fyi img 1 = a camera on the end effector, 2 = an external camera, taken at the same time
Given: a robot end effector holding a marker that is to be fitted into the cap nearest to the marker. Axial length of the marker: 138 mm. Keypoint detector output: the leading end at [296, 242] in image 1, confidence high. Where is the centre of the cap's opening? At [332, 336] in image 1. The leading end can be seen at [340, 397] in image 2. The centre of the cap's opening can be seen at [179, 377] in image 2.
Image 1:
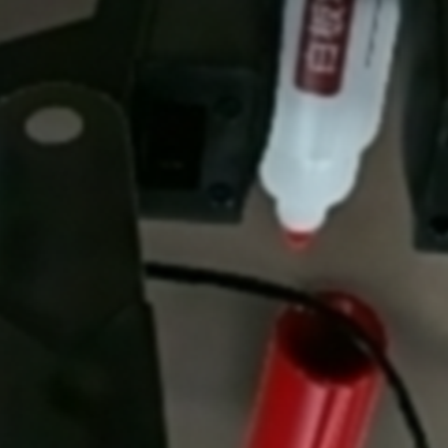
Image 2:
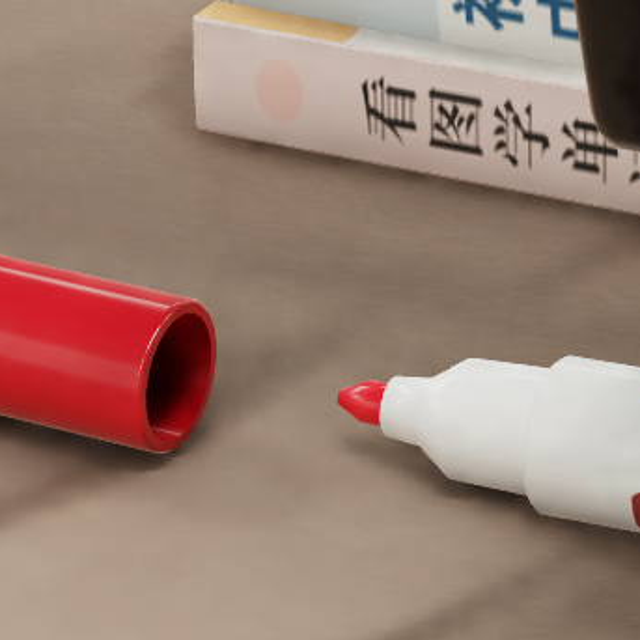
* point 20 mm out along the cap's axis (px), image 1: [358, 238]
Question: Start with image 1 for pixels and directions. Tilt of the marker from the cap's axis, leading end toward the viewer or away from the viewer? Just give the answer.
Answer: away
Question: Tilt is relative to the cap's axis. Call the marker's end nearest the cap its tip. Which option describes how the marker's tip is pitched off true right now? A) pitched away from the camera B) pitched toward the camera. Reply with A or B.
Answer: A
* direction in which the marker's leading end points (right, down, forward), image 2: [-0.89, -0.16, 0.43]
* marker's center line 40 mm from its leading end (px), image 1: [330, 25]
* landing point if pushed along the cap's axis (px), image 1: [279, 315]
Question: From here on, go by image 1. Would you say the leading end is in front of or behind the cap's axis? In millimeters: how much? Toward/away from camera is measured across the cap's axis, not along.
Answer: behind, 1 mm
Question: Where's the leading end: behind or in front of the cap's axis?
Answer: behind
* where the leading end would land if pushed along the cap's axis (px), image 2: [216, 368]
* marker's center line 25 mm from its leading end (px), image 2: [561, 436]
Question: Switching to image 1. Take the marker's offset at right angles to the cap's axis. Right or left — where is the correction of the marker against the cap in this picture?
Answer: Right
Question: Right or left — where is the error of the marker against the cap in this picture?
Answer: Left
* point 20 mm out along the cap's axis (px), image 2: [347, 416]
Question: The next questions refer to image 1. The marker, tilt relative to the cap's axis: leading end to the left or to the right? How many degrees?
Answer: right, 3 degrees
